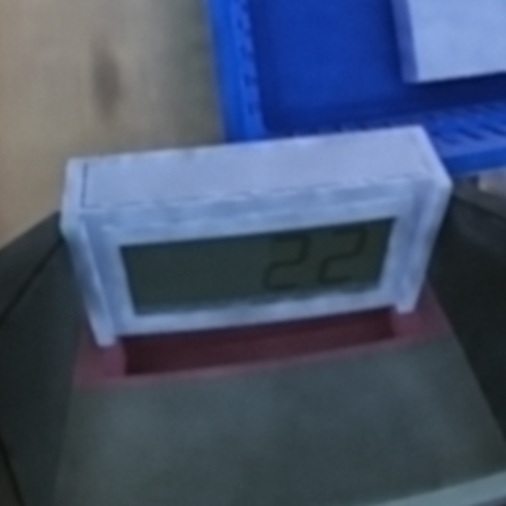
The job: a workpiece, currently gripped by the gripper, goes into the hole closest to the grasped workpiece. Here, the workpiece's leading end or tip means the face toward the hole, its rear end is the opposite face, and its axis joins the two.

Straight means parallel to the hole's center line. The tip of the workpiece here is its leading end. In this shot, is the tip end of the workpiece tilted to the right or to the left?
It's tilted to the left.

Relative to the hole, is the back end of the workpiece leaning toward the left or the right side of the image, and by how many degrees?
Toward the right side, 4 degrees

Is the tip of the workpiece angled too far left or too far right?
Too far left

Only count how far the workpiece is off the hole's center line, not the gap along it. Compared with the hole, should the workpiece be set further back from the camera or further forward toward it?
Further back

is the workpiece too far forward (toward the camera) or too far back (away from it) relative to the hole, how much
too far forward, 3 mm

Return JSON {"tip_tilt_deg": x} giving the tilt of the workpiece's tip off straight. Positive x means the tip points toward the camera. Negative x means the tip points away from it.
{"tip_tilt_deg": -5}

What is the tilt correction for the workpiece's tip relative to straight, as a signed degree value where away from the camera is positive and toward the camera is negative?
-5°

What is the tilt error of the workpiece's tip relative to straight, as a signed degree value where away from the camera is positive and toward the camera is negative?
+5°

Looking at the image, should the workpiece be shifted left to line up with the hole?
No
